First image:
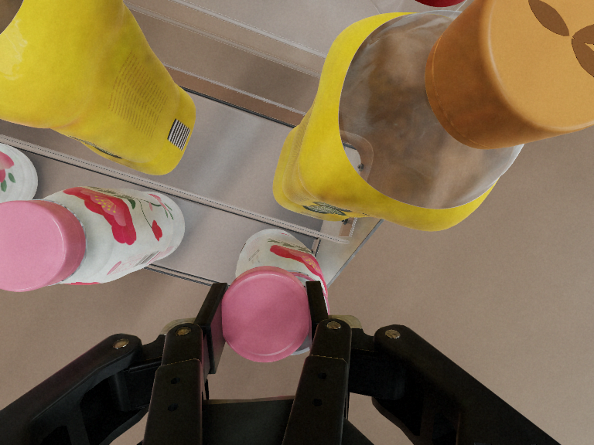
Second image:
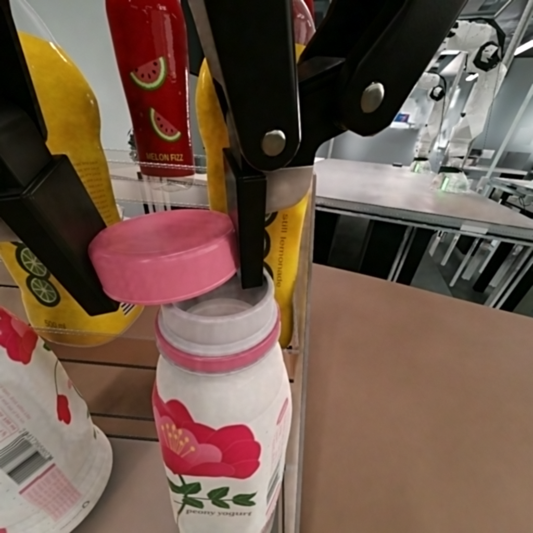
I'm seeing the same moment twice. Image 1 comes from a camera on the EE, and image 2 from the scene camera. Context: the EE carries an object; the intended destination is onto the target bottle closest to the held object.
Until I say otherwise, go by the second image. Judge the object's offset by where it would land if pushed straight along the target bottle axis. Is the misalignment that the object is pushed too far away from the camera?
Yes
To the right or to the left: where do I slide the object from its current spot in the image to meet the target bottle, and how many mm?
To the right, 12.1 mm
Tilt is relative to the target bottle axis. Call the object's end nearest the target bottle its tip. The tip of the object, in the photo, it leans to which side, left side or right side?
right
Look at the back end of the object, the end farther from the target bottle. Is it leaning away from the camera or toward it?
Away
